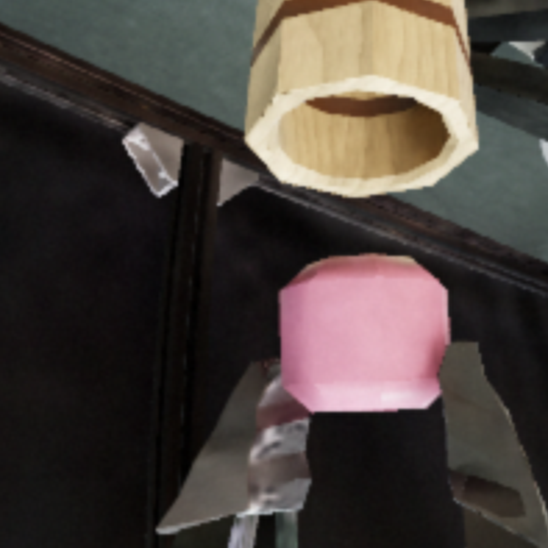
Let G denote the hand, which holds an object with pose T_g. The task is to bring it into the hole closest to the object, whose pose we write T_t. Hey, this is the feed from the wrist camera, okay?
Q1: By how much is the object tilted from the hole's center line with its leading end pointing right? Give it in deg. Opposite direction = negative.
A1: -1

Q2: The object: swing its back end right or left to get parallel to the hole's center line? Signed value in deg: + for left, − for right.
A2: +1

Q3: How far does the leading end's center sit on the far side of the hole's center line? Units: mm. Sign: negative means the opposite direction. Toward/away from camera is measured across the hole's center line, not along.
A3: -3

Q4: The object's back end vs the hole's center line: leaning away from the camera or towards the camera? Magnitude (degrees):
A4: away, 11°

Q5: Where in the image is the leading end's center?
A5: [363, 265]

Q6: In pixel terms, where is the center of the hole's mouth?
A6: [362, 144]

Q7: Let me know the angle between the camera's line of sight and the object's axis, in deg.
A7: 79°

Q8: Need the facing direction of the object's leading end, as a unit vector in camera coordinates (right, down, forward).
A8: [-0.05, -0.95, 0.31]

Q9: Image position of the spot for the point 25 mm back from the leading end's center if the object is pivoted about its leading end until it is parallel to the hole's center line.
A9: [366, 407]

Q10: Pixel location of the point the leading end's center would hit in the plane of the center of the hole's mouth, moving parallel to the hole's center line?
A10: [362, 137]
